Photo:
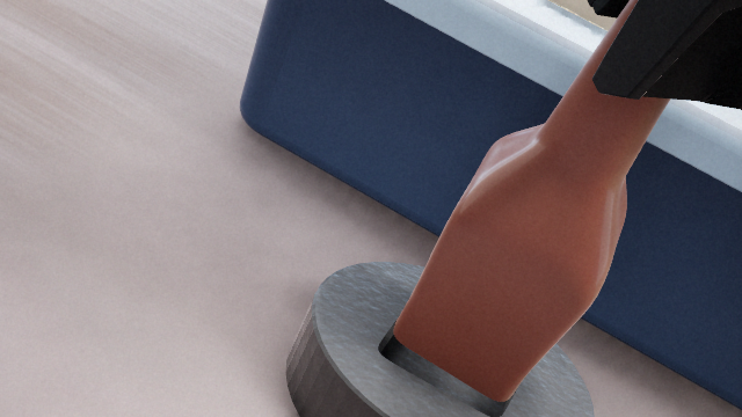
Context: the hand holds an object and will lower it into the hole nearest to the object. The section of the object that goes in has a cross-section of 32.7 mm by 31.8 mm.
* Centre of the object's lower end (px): (469, 331)
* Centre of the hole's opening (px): (456, 354)
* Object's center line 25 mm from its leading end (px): (513, 261)
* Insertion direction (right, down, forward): [-0.38, 0.81, 0.45]
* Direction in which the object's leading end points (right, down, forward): [-0.34, 0.68, 0.65]
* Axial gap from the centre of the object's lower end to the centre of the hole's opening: 7 mm
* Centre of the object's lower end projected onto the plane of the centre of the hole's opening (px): (456, 354)

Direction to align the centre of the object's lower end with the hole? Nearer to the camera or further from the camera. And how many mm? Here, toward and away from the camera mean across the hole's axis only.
0 mm

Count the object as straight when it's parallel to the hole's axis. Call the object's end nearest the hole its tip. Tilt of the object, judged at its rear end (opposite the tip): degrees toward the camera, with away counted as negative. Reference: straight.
13°

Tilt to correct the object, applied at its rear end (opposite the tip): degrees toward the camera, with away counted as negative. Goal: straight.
-13°

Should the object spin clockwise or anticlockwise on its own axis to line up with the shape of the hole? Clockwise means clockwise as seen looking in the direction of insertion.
Clockwise

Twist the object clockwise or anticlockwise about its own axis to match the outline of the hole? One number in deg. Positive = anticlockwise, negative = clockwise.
-2

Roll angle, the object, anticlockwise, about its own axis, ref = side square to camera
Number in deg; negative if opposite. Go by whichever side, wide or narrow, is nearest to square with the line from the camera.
3
